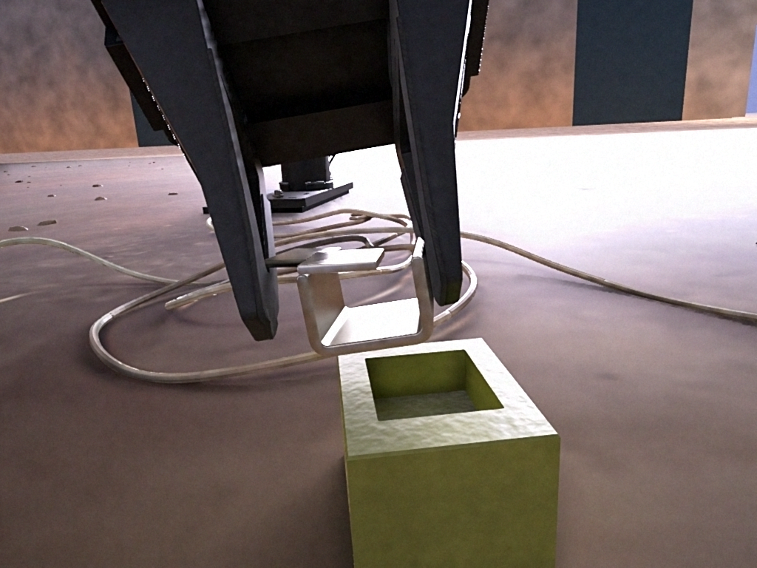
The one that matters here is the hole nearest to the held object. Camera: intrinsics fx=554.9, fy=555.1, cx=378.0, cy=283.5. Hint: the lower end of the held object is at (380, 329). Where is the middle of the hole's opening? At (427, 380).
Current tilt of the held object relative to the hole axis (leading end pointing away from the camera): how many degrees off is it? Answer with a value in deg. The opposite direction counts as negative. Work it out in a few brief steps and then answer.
If it were straight, the held object would be seen about 69° from end-on
It's seen about 75° from end-on
Its upper end leans 75 - 69 = 6° away from the camera, so its leading end points toward the camera
=> -6
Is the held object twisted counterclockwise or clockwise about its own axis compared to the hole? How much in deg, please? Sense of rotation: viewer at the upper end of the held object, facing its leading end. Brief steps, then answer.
Across its leading end, its midline runs from (330, 336) to (432, 321)
Matched to the hole, that would run from (329, 339) to (431, 319)
So it's rolled about 11° clockwise
=> 11° clockwise
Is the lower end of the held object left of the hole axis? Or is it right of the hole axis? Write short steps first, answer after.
Leading end at (380, 329), hole at (427, 380)
Gap along the axis ≈ 13.1 mm
Pushed straight in, it lands at (383, 380)
Its miss has a component of 43.4 px left
Scale that way ≈ 4.2 px/mm
Offset = 43.4 / 4.2 = 10.3 mm
=> Left
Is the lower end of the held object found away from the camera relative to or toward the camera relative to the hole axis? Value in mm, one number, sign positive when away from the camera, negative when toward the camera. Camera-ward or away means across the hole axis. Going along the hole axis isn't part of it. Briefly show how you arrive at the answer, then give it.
Leading end at (380, 329), hole at (427, 380)
Gap along the axis ≈ 13.1 mm
Pushed straight in, it lands at (383, 380)
Its miss has a component of 1.1 px away from the camera
Scale that way ≈ 1.86 px/mm
Offset = 1.1 / 1.86 = 0.6 mm
=> 0.6
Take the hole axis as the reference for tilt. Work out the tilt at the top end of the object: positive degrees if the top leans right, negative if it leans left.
-7°
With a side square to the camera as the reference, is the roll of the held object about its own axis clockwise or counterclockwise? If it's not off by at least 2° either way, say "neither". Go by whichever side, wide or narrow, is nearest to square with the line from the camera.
Clockwise
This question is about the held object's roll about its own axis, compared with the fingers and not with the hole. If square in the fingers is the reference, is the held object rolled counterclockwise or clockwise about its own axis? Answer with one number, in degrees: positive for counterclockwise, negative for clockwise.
-10
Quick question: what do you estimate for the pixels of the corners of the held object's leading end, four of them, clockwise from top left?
(341, 318), (432, 305), (432, 343), (316, 359)
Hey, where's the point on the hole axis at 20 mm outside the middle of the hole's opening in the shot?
(424, 300)
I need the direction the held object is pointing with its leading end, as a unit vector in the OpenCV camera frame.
[0.18, 0.97, 0.18]
